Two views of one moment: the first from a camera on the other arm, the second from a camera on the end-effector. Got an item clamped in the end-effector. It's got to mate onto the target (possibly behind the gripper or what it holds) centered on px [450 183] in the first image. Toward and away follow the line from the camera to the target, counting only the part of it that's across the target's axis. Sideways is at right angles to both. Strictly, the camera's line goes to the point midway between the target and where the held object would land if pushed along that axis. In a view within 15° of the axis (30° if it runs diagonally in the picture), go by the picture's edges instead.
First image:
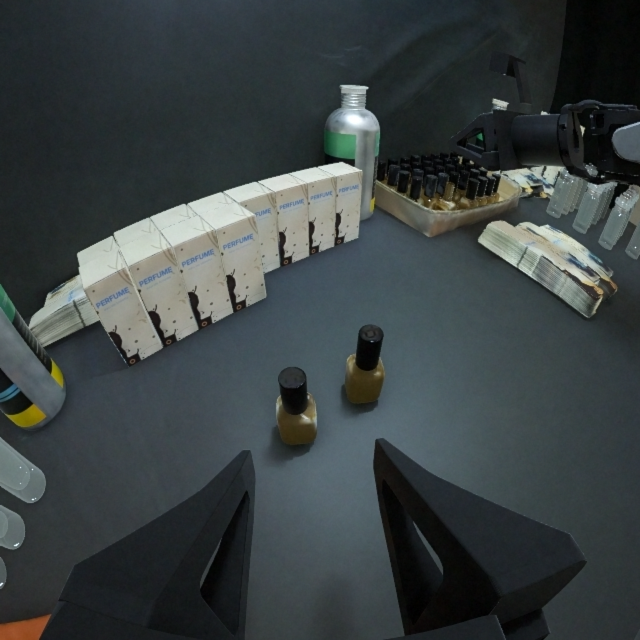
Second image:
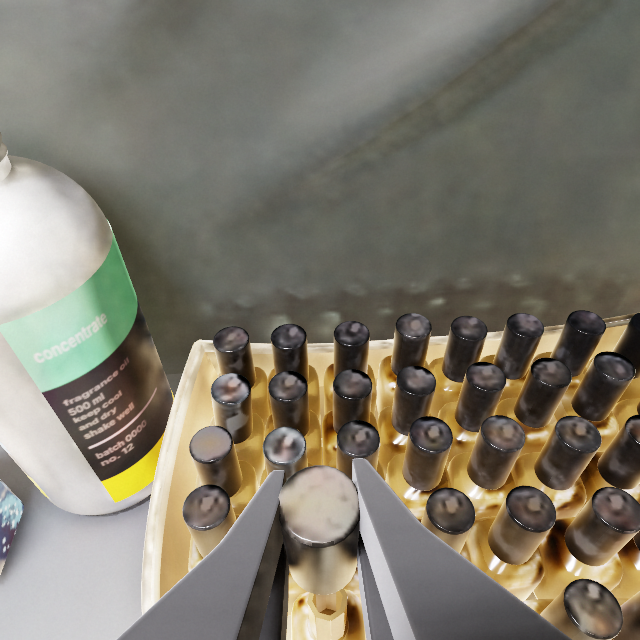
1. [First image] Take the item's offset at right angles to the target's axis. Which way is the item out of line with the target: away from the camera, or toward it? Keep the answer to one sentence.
It is out of line toward the camera.
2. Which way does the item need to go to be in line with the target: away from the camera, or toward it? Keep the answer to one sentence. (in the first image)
It needs to go away from the camera.
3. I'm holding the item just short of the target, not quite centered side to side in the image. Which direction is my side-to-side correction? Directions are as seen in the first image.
Leftward.
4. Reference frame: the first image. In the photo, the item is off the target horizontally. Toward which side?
The right side
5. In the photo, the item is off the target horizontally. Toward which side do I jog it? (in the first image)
The left side
